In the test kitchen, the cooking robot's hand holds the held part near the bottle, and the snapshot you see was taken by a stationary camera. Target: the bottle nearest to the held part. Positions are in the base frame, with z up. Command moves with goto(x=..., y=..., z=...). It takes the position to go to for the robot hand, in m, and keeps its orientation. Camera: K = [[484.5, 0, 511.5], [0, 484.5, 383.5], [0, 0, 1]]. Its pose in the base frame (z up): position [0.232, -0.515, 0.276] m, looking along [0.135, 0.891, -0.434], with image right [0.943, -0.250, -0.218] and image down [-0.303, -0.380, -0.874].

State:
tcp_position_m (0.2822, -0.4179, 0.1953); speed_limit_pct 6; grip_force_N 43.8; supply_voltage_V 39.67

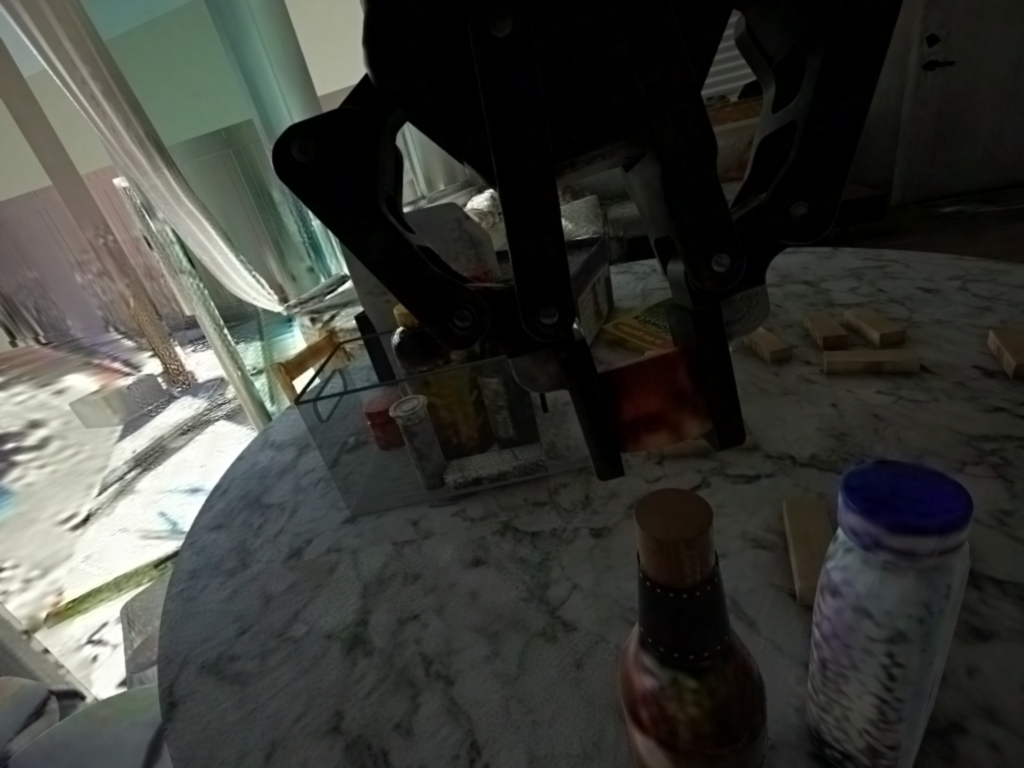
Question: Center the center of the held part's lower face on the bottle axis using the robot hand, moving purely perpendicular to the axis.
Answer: goto(x=0.2827, y=-0.4180, z=0.1953)
